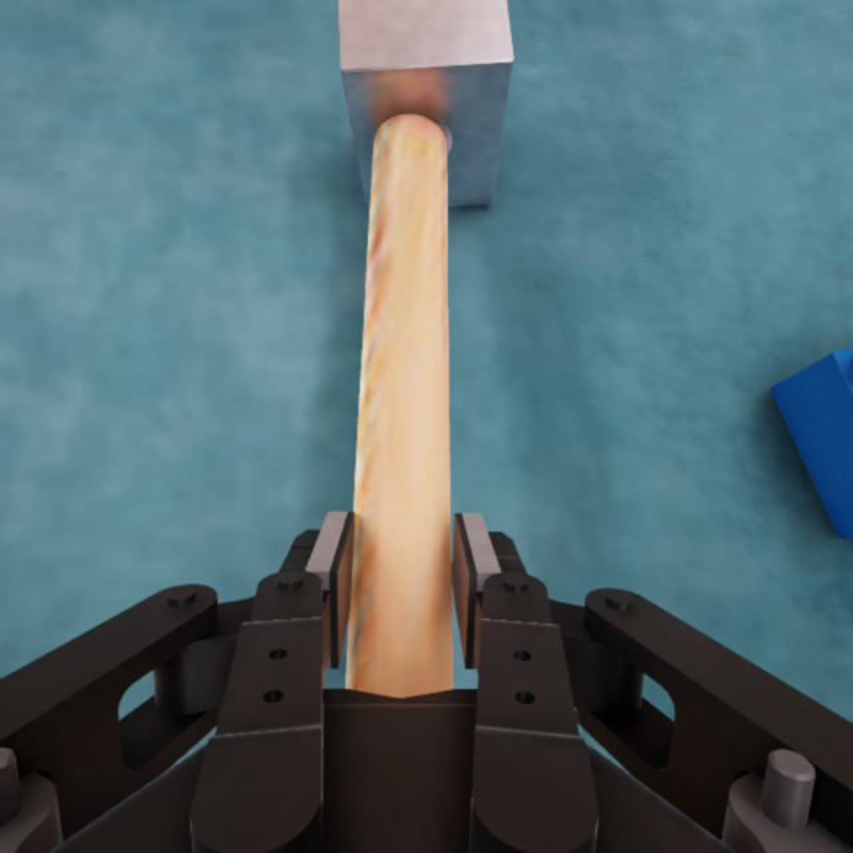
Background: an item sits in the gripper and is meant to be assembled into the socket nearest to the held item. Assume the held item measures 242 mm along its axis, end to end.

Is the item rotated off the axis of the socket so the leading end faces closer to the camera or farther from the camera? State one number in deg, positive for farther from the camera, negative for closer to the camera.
9

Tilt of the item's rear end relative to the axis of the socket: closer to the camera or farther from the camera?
closer

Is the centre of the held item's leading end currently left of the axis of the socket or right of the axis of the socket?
left

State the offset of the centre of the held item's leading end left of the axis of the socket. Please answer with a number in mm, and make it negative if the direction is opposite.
1.6

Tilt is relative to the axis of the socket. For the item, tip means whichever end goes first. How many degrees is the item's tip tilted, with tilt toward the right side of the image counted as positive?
4°

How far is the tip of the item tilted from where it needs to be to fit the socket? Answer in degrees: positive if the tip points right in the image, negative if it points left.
+4°

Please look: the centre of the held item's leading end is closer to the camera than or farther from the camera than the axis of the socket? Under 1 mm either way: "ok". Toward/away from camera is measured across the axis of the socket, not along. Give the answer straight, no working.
closer

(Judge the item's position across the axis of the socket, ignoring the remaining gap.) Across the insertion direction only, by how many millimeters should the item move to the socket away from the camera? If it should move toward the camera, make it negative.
+5.8 mm
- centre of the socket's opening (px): (414, 144)
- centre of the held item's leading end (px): (410, 143)
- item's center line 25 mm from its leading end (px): (409, 196)
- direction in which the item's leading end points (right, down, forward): [0.00, -0.92, 0.40]
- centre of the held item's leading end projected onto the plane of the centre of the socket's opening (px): (409, 133)
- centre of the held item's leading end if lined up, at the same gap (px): (415, 154)
